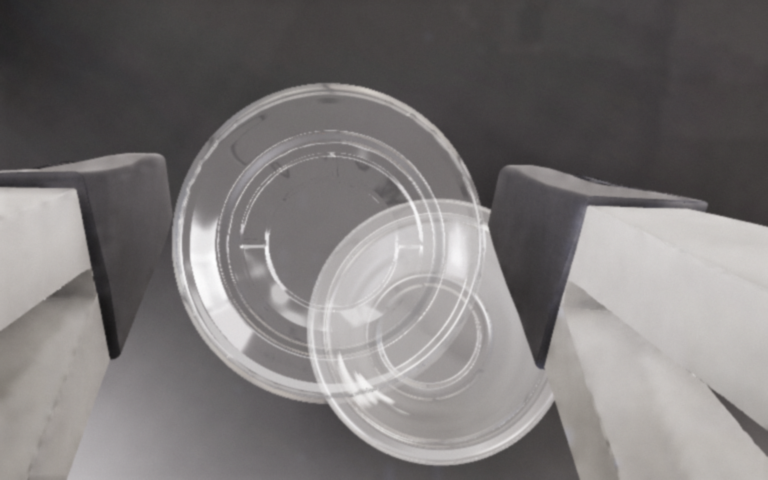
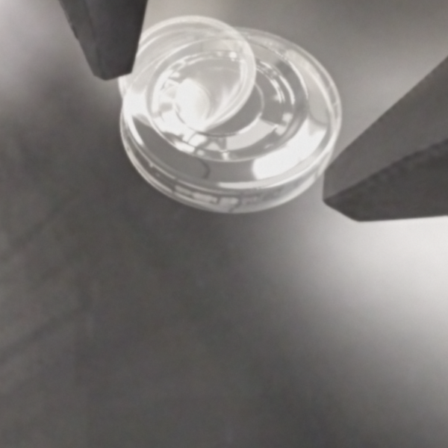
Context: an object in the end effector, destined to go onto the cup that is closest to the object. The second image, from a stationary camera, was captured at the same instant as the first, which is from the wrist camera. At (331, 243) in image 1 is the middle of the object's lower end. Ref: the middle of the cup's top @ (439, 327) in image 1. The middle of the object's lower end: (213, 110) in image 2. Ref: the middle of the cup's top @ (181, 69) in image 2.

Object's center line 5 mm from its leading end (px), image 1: (331, 243)
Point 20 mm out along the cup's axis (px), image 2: (179, 28)
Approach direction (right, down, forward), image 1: [0.01, 0.16, 0.99]
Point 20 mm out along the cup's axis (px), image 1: (449, 321)
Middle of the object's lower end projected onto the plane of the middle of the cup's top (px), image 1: (337, 254)
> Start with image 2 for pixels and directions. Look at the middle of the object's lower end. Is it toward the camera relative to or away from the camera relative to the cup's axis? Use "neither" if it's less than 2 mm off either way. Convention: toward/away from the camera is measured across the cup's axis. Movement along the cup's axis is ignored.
Toward
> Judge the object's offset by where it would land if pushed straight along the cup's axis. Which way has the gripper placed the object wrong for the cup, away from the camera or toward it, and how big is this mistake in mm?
Toward the camera, 18.5 mm.
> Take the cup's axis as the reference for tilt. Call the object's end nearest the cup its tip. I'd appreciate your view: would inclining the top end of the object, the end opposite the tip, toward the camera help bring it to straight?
Yes
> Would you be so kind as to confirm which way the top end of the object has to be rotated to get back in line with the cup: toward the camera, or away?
Toward
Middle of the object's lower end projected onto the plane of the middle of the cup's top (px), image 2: (209, 124)
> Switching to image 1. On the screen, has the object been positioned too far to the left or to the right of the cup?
It has been positioned too far to the left.
